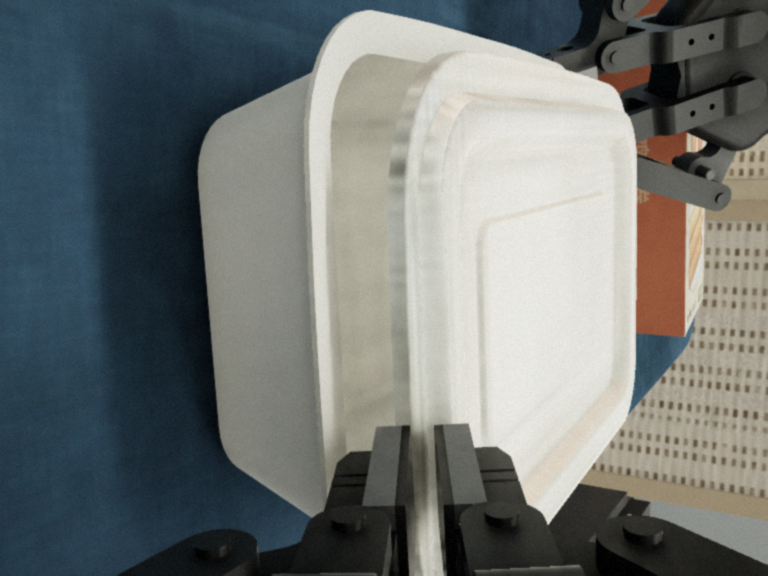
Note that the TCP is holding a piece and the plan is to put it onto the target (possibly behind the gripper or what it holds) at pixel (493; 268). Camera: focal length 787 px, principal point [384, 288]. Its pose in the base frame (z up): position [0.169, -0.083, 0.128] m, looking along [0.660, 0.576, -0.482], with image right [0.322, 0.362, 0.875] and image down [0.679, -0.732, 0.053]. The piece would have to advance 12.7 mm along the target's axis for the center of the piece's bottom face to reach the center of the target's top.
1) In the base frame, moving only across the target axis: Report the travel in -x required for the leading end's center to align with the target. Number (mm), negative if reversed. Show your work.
Move down in the image ≈ -7.5 mm, along [0.67, -0.74, 0.00]
Move away from the camera ≈ -10.8 mm, along [0.74, 0.67, 0.00]
x: -7.5 × 0.67 + -10.8 × 0.74 = -13.0 mm
=> 13.0
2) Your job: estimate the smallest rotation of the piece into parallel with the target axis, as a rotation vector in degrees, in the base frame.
[0, 1, 0]
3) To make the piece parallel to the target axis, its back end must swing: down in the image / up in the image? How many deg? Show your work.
Leading end at [545, 296]
10 mm back along its center line: [579, 298]
If it were straight, that would be at [579, 298]
The difference has a component of 0.3 px up in the image
At about 3.47 px/mm, that's 0.3 / 3.47 = 0.1 mm
Its back end leans asin(0.1 / 10) = 1° that way, so its leading end points down in the image
=> 1° down
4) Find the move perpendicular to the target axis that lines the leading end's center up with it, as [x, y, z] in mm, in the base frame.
[-13.0, -1.7, 0.0]
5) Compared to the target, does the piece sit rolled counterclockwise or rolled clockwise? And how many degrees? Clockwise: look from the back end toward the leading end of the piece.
0°
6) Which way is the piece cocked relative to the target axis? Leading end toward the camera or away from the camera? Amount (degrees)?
1° away
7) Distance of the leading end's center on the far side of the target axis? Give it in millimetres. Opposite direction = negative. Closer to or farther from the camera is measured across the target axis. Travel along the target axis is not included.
10.8
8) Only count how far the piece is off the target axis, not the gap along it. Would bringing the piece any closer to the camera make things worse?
No
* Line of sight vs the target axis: 69°
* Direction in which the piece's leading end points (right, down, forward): [-0.87, -0.05, 0.49]
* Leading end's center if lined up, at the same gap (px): [535, 270]
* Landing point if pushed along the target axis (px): [504, 294]
